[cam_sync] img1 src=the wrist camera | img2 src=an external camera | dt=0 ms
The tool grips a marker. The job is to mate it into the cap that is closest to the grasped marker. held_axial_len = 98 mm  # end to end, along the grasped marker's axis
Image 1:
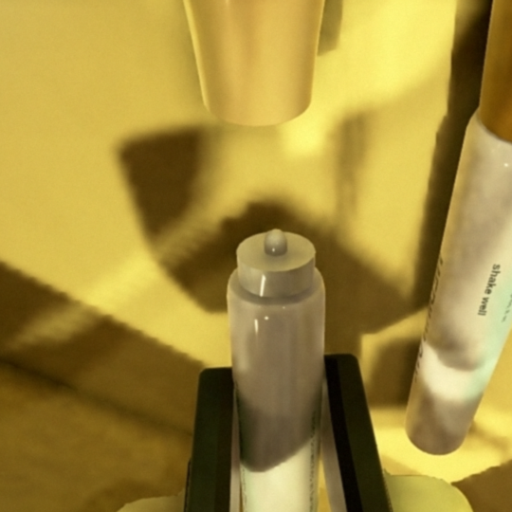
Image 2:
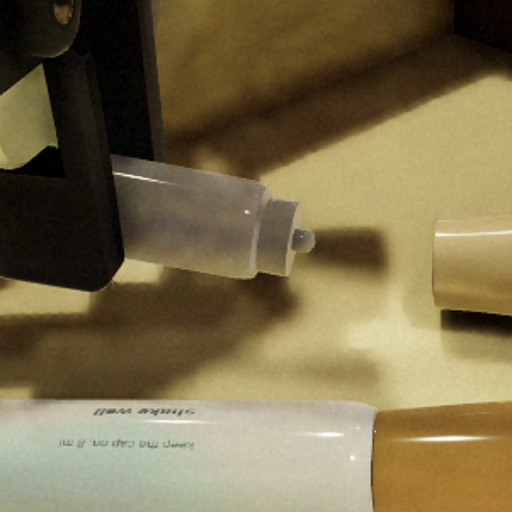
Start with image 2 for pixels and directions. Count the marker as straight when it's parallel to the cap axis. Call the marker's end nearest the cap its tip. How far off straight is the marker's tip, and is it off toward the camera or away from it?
8°, away from the camera
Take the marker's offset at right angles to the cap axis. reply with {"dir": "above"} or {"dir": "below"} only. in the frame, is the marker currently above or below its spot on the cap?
{"dir": "above"}
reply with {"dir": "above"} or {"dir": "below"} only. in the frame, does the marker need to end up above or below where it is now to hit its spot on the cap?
{"dir": "below"}
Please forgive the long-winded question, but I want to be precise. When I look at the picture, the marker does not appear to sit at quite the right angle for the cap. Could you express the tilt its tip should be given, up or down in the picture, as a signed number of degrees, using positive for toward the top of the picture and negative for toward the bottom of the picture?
+10°
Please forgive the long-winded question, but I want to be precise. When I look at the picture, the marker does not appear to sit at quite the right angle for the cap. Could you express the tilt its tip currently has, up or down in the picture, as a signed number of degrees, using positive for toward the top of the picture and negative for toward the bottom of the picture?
-10°
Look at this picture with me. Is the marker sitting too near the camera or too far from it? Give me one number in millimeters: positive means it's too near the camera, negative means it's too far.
+4.8 mm
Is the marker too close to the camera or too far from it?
Too close
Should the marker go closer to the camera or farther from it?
Farther
